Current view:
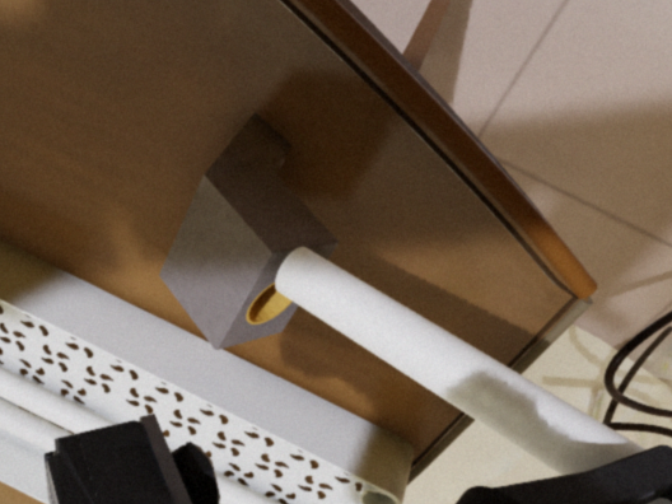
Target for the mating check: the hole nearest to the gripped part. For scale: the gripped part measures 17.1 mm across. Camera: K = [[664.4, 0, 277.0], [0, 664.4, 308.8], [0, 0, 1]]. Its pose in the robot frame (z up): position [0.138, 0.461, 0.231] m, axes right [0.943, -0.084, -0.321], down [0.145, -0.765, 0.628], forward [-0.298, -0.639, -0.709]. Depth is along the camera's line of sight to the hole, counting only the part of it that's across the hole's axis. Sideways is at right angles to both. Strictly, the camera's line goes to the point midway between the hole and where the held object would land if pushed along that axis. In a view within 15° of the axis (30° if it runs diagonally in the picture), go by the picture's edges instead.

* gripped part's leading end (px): (292, 270)
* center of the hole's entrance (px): (274, 300)
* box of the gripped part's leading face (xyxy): [275, 246, 309, 292]
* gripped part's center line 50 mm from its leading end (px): (420, 349)
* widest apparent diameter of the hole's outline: 61 px
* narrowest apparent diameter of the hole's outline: 26 px
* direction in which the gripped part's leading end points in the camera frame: [-0.74, -0.49, 0.45]
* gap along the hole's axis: 4 mm
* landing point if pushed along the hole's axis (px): (285, 262)

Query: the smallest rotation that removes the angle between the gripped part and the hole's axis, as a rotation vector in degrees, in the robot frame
[3, -11, -10]

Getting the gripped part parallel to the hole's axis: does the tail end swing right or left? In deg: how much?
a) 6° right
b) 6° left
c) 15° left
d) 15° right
c

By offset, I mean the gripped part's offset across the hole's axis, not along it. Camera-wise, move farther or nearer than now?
Farther

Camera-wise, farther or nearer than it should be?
Nearer

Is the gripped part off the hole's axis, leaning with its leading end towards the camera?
no

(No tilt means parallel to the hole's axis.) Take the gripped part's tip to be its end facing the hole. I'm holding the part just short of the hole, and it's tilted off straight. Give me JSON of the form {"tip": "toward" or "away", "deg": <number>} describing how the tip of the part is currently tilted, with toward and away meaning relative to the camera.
{"tip": "away", "deg": 3}

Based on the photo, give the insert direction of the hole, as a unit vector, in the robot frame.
[-0.78, 0.33, -0.54]

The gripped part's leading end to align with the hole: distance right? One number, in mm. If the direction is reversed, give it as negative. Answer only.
-12

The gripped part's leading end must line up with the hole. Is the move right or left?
left
